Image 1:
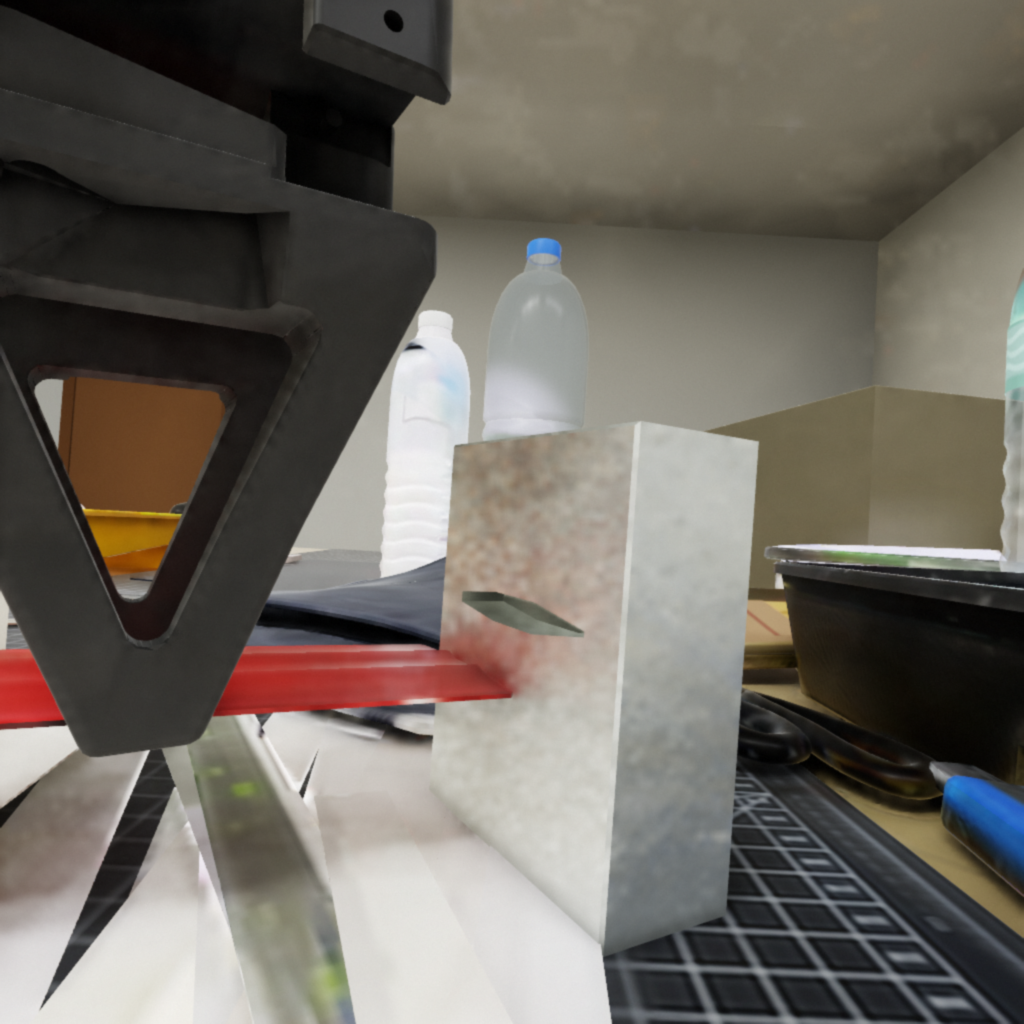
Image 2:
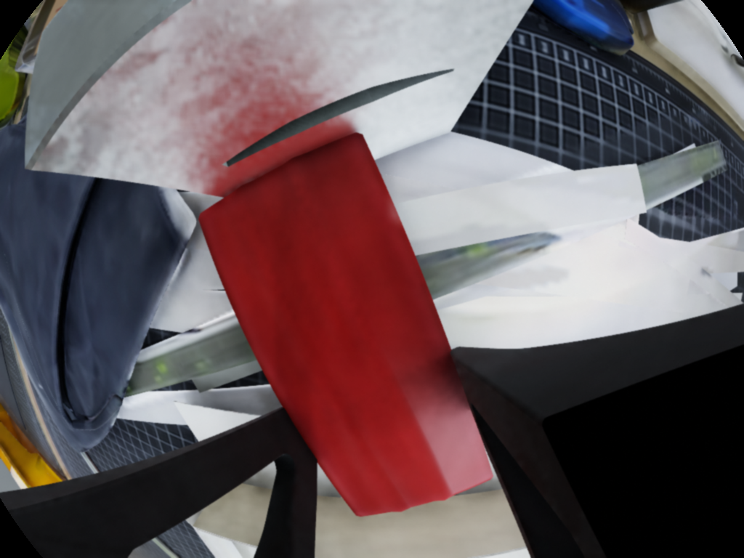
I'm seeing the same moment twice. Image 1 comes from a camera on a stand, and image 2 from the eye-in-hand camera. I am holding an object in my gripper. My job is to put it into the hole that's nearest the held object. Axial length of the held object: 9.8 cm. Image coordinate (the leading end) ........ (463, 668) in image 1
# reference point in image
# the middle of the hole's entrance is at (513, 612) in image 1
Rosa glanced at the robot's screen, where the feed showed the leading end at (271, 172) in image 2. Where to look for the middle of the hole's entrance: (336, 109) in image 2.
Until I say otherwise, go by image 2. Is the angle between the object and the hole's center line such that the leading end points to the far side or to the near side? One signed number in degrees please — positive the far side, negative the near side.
1

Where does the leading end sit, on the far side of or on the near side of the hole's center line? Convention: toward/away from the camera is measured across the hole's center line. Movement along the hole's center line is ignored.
Far side
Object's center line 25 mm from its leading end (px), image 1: (348, 672)
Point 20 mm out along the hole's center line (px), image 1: (415, 613)
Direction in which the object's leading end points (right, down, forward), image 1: [0.85, 0.09, 0.51]
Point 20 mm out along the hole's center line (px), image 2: (381, 214)
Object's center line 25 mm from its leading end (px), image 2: (313, 274)
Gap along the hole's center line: 0.3 mm
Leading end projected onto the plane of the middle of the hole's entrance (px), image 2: (271, 171)
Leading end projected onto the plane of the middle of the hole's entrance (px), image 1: (464, 668)

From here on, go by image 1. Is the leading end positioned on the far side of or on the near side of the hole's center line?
Far side

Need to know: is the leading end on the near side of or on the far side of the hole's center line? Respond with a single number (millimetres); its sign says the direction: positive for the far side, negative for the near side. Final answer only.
21.4
